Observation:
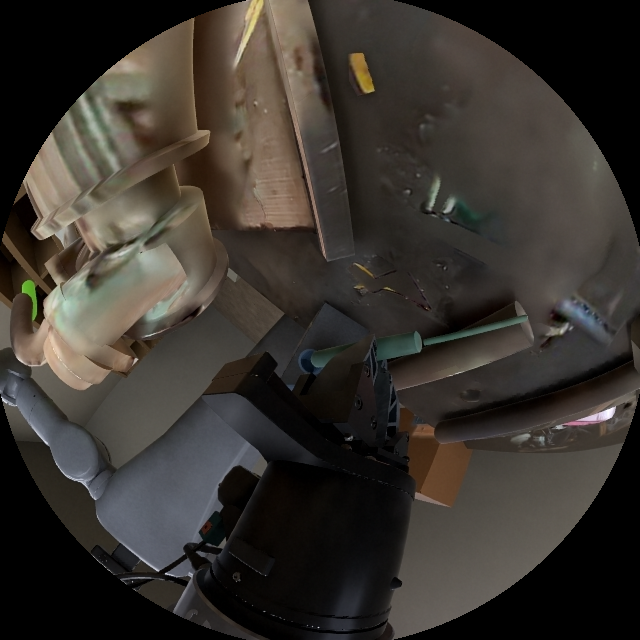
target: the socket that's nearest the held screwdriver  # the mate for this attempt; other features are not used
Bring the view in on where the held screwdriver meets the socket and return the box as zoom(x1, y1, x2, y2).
zoom(250, 310, 350, 410)
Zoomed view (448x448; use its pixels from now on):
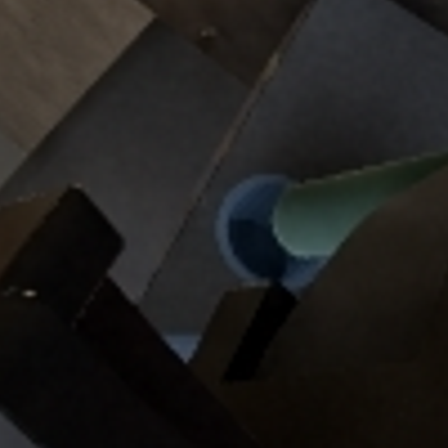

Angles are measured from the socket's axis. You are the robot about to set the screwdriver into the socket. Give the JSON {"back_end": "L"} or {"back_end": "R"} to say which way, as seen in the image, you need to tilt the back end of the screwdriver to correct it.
{"back_end": "L"}
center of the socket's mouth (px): (276, 232)
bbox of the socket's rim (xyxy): [226, 183, 324, 281]
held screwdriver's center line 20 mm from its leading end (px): (368, 210)
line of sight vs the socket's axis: 23°
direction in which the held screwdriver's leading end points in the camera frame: [-0.75, 0.23, 0.62]
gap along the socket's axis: 5 mm
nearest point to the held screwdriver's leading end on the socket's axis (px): (284, 225)
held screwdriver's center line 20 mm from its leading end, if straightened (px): (321, 192)
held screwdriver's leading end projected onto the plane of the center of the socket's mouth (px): (278, 230)
